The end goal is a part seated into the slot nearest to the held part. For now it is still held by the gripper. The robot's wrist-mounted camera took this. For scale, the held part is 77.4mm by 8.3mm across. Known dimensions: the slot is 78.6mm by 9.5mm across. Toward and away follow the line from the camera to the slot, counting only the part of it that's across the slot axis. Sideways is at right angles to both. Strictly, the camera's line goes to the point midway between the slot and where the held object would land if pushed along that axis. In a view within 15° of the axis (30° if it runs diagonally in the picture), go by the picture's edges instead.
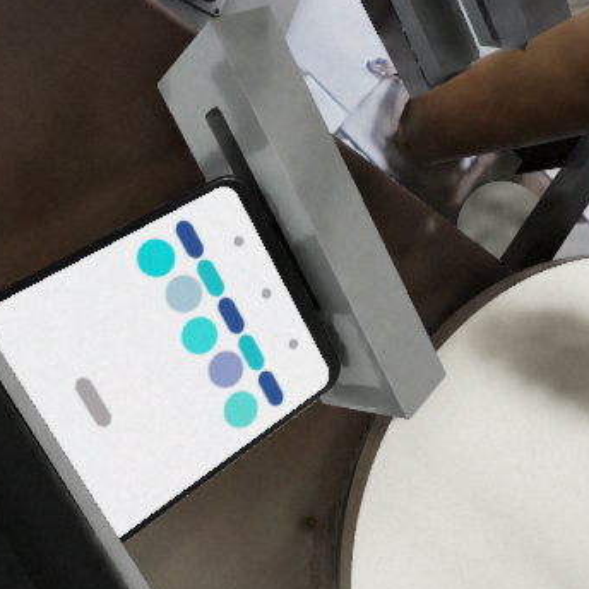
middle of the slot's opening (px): (265, 218)
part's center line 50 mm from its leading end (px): (157, 358)
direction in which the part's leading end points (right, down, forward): [0.82, -0.48, 0.30]
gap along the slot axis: 4 mm
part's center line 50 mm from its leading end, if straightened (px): (168, 362)
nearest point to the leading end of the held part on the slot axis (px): (258, 222)
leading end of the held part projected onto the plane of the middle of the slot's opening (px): (300, 268)

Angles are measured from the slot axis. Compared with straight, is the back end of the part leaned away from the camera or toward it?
Away from the camera

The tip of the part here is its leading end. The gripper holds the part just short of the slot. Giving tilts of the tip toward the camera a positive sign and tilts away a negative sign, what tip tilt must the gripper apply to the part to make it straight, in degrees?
-15°

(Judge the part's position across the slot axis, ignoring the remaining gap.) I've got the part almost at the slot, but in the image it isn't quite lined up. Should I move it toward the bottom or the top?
top

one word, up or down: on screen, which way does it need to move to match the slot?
up
